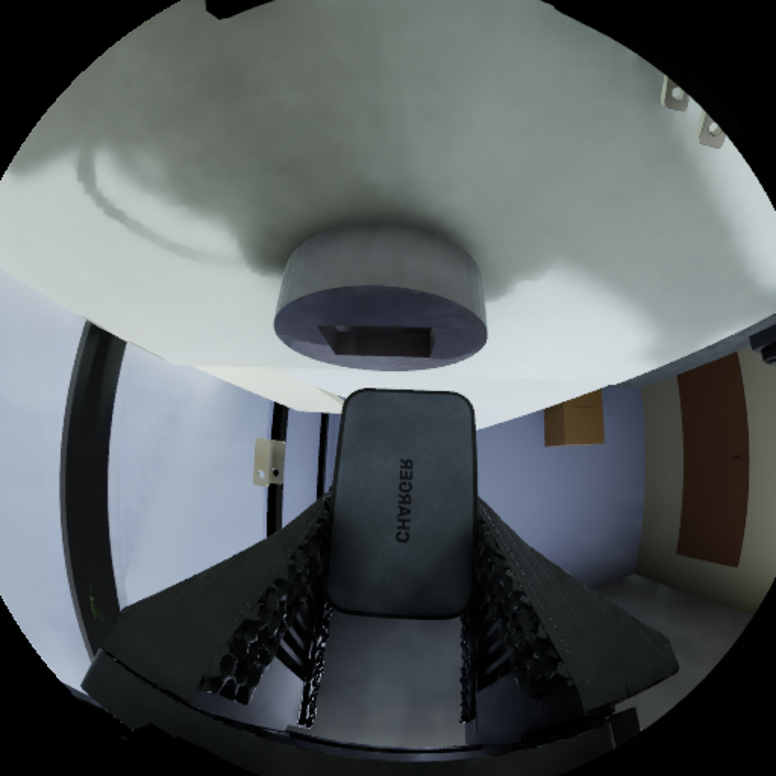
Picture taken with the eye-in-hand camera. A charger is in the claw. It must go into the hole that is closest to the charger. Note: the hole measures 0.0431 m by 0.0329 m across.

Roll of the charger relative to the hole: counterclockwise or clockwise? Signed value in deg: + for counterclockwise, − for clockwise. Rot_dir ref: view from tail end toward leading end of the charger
1
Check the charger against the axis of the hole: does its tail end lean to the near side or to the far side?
near side
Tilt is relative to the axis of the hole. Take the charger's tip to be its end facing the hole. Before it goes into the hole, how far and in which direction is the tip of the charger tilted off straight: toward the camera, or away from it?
15° away from the camera
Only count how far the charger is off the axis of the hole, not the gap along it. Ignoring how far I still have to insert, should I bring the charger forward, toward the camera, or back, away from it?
I should bring it back.
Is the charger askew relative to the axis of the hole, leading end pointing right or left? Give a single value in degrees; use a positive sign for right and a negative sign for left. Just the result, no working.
1
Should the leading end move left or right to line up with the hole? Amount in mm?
11.6 mm left
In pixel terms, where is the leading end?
(408, 408)
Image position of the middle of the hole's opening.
(379, 342)
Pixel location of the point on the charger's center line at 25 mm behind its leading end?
(405, 479)
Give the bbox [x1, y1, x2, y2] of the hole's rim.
[316, 325, 438, 357]
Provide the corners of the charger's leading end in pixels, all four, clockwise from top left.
(354, 385), (464, 390), (450, 425), (364, 421)
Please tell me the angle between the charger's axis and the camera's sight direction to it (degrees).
66
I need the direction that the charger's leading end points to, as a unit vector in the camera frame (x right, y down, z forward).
[0.06, -0.88, 0.47]
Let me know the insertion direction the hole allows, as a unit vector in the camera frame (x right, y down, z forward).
[0.05, -0.97, 0.22]
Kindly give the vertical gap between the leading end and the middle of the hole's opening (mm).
27.2
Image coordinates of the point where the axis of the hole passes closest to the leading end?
(376, 410)
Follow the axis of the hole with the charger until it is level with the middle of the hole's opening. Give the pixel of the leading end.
(410, 335)
